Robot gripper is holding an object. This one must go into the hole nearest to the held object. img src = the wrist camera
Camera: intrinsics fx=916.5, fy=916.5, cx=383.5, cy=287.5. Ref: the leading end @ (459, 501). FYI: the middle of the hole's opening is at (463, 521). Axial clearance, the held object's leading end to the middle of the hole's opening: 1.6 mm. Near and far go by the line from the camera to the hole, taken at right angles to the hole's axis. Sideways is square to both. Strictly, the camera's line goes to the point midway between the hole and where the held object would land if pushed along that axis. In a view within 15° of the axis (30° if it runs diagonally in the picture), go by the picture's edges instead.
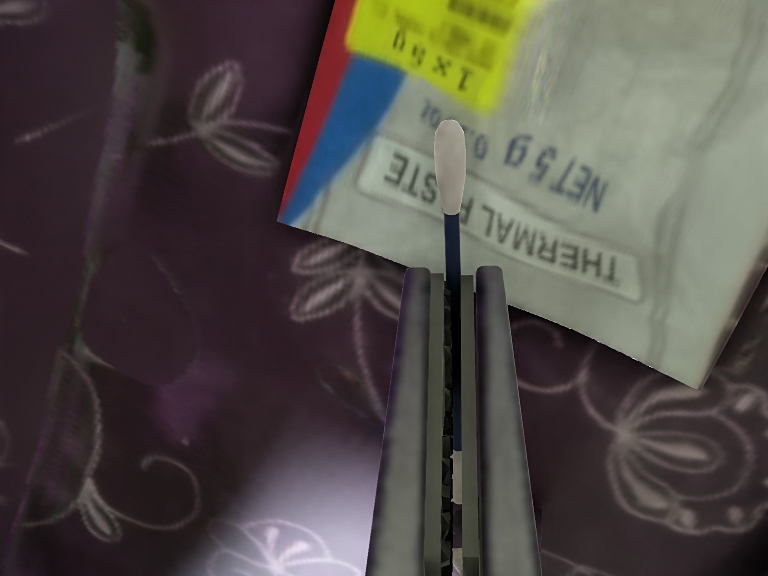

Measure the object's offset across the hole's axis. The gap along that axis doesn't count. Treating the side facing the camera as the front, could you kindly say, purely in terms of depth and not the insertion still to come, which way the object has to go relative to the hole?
Toward the front
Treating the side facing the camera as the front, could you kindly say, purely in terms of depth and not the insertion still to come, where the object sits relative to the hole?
Behind it
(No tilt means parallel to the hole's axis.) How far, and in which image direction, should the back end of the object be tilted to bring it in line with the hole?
19.9° to the left
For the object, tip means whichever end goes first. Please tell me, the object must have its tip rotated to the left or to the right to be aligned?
To the right.
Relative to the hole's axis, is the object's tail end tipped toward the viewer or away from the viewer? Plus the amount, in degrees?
Toward, 9.7°
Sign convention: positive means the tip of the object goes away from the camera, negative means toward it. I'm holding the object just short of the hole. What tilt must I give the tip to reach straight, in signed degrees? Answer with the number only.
-9.7
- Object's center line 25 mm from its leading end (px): (457, 406)
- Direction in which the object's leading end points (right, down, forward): [0.07, 0.80, 0.59]
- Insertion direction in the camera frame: [0.44, 0.74, 0.51]
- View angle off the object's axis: 40.5°
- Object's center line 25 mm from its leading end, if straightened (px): (404, 414)
